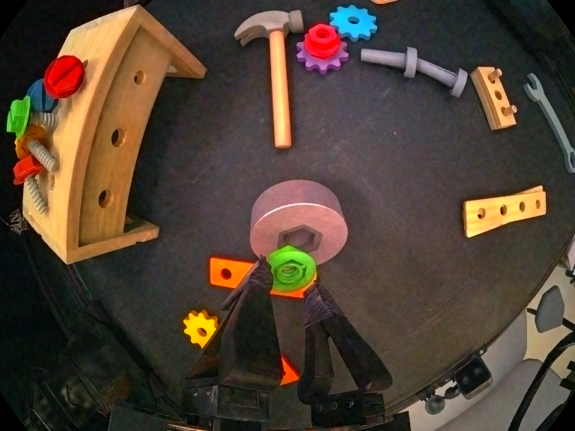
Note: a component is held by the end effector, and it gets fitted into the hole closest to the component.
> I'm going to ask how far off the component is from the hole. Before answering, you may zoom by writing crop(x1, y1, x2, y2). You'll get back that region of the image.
crop(220, 220, 320, 320)
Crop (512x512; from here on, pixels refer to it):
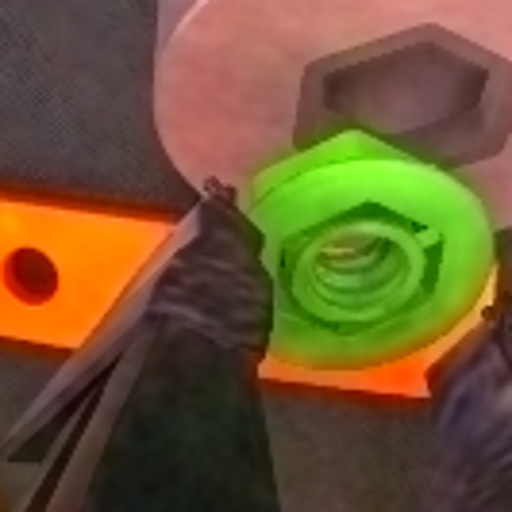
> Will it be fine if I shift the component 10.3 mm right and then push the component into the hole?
Not yet. Swing the component's tail end 8 degrees left and 15 degrees farther from the camera, pivoting on its leading end. Then make that move, and guide it straight in.
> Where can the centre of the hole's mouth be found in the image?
(408, 111)
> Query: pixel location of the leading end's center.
(342, 214)
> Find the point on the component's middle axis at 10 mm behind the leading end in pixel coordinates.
(355, 263)
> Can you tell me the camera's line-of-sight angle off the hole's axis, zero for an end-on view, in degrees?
50 degrees
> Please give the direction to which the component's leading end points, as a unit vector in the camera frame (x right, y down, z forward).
[-0.17, -0.44, 0.88]
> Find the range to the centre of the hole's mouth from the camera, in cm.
16.7 cm
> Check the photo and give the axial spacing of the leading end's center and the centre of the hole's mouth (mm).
16.8 mm
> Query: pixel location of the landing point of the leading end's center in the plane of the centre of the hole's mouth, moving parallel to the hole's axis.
(334, 117)
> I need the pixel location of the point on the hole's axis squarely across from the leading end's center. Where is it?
(421, 207)
